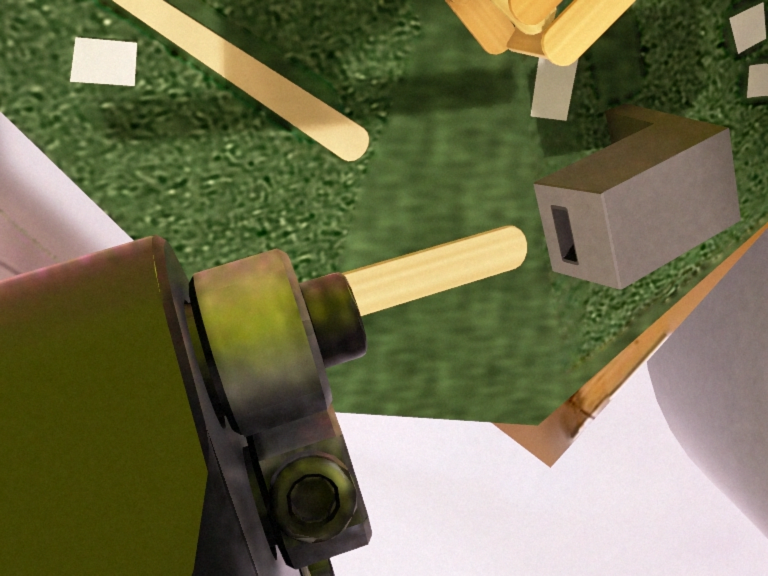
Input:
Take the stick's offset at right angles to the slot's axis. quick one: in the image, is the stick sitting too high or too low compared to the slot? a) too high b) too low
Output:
a
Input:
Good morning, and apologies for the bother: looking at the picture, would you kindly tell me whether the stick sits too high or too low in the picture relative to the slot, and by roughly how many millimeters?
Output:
Too high, by 2.6 mm
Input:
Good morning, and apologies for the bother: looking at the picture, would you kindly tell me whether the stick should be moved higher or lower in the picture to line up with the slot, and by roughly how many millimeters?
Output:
Lower, by 2.6 mm
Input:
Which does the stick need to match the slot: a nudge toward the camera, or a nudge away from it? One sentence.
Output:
It needs a nudge away from the camera.
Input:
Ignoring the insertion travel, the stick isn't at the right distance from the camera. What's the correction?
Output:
Move it farther from the camera.
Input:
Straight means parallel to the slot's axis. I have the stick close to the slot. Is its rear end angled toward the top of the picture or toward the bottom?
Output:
Top
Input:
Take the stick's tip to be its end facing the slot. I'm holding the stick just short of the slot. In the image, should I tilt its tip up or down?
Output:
Up
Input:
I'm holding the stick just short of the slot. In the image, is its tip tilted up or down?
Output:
Down
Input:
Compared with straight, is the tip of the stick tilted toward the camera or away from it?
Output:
The tip is tilted 3.2° toward the camera.
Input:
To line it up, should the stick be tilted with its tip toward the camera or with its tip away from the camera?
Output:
Tilt it 3.2° with its tip away from the camera.
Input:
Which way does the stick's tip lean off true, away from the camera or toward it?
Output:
Toward
